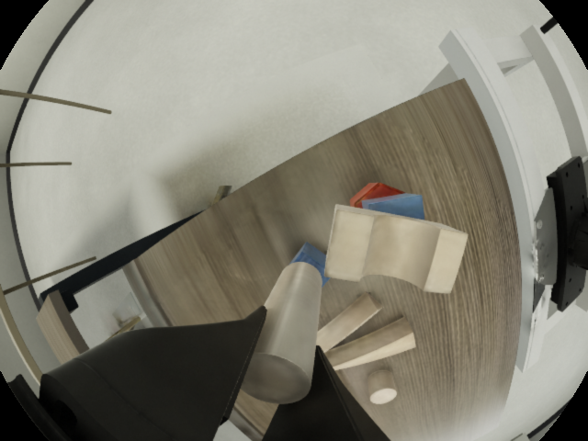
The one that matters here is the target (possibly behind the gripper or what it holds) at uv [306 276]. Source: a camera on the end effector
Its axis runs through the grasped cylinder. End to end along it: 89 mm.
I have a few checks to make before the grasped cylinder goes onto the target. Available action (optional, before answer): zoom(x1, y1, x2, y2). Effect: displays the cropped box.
zoom(180, 200, 380, 400)
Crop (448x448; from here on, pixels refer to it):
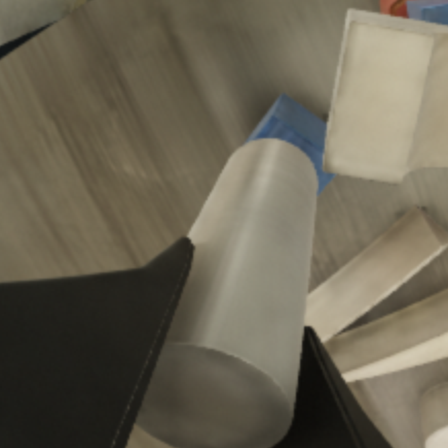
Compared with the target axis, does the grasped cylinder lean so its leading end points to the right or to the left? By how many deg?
left, 1°
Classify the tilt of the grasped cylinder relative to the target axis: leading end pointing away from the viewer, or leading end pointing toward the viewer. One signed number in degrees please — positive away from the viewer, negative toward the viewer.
0
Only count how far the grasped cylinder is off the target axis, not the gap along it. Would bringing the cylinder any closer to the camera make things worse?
Yes
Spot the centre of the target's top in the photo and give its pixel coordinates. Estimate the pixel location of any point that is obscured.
(283, 172)
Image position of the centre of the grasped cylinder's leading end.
(270, 182)
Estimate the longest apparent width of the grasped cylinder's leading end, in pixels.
95 px
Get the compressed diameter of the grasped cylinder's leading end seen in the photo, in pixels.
85 px
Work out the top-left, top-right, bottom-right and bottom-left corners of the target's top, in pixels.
(272, 113), (345, 165), (293, 225), (223, 177)
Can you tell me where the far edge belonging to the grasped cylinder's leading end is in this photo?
(258, 221)
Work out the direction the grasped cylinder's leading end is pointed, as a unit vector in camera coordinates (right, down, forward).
[0.15, -0.16, 0.98]
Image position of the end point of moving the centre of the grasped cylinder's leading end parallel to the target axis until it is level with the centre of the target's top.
(275, 165)
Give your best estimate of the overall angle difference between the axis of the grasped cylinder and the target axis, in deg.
1°
